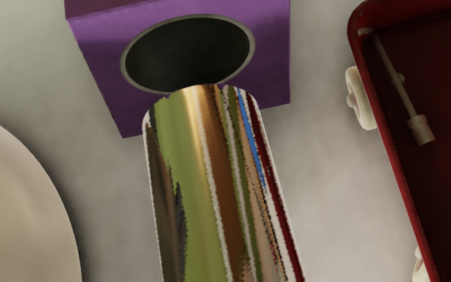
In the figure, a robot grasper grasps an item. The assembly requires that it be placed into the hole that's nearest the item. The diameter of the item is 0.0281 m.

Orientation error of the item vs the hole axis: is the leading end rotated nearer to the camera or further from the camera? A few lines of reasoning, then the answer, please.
If it were straight, the item would be seen about 61° from end-on
It's seen about 56° from end-on
Its tail end leans 61 - 56 = 5° nearer to the camera, so its leading end points further from the camera
Answer: Further

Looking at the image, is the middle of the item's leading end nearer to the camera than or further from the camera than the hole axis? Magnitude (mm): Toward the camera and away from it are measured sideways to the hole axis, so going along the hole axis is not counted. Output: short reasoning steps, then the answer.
Leading end at (200, 119), hole at (187, 57)
Gap along the axis ≈ 17.9 mm
Pushed straight in, it lands at (187, 58)
Its miss has a component of 0.9 px further from the camera
Scale that way ≈ 2.21 px/mm
Offset = 0.9 / 2.21 = 0.4 mm
Answer: Further, 0.4 mm

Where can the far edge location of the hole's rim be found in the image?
(194, 89)

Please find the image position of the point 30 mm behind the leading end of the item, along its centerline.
(224, 236)

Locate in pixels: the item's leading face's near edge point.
(192, 84)

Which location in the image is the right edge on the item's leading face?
(258, 107)

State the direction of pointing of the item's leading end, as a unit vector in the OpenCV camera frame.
[-0.11, -0.76, 0.64]

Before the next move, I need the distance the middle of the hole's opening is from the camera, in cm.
16.4 cm

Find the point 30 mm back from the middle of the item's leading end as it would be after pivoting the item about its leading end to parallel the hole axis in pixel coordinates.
(226, 241)
